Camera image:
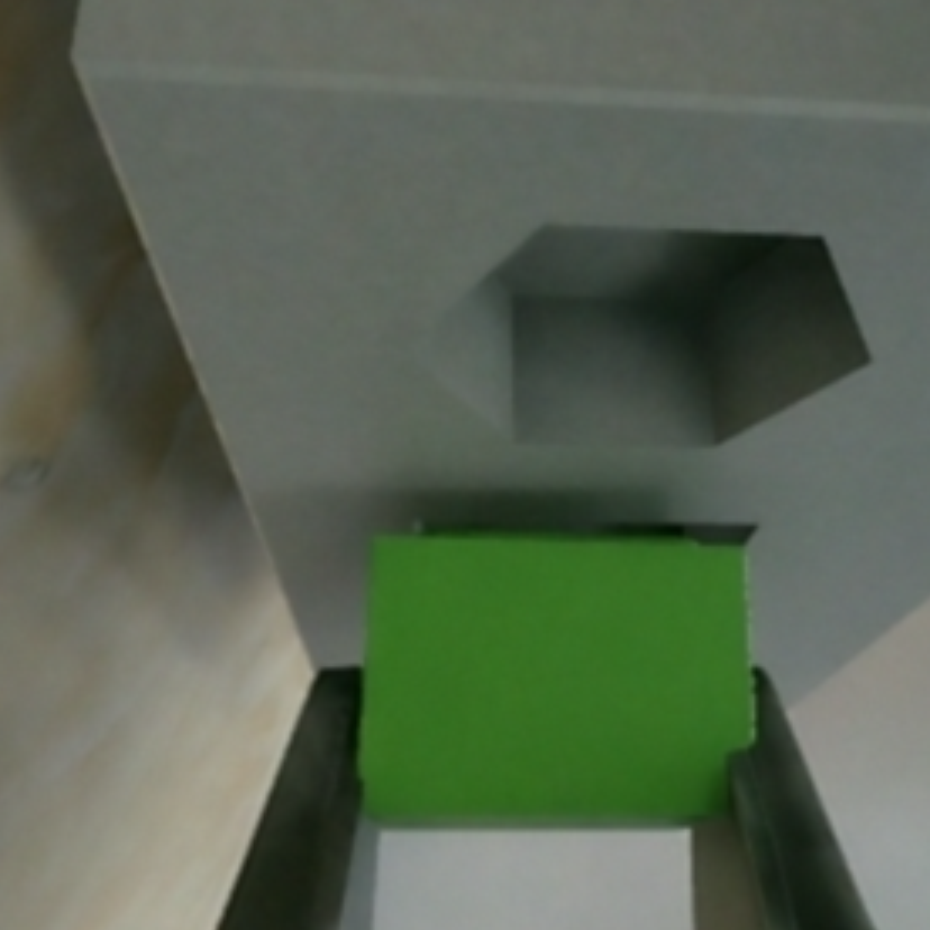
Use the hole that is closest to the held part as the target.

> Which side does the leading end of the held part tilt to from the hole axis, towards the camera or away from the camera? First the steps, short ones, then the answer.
Leading end at (545, 570)
20 mm back along its center line: (544, 781)
If it were straight, that would be at (551, 779)
The difference has a component of 3.1 px away from the camera
At about 1.82 px/mm, that's 3.1 / 1.82 = 1.7 mm
Its rear end leans asin(1.7 / 20) = 5° that way, so its leading end points towards the camera
Final answer: towards
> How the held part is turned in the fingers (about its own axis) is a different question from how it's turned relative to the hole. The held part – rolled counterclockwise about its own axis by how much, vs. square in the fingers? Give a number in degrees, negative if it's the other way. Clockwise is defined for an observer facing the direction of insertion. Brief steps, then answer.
Across its leading end, its midline runs from (409, 567) to (678, 574)
Square in the fingers, that would run from (409, 568) to (679, 573)
So it's rolled about 1° clockwise
Final answer: -1
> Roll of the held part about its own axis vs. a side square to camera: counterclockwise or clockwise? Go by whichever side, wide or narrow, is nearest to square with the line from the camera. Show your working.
Across its leading end, its midline runs from (409, 567) to (678, 574)
Square to the camera, that would run from (409, 570) to (680, 571)
So it's rolled about 5° clockwise
Final answer: clockwise
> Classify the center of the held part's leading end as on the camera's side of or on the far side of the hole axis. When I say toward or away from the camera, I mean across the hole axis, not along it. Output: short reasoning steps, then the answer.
Leading end at (545, 570), hole at (571, 580)
Gap along the axis ≈ 3.4 mm
Pushed straight in, it lands at (544, 537)
Its miss has a component of 43.0 px towards the camera
Scale that way ≈ 3.32 px/mm
Offset = 43.0 / 3.32 = 13.0 mm
Final answer: camera's side
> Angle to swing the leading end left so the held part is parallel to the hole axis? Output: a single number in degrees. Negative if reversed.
+2
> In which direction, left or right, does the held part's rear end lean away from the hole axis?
left
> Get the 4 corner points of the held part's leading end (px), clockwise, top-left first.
(405, 527), (708, 536), (654, 604), (412, 598)
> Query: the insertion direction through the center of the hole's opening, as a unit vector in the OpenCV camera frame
[-0.04, -0.92, 0.38]
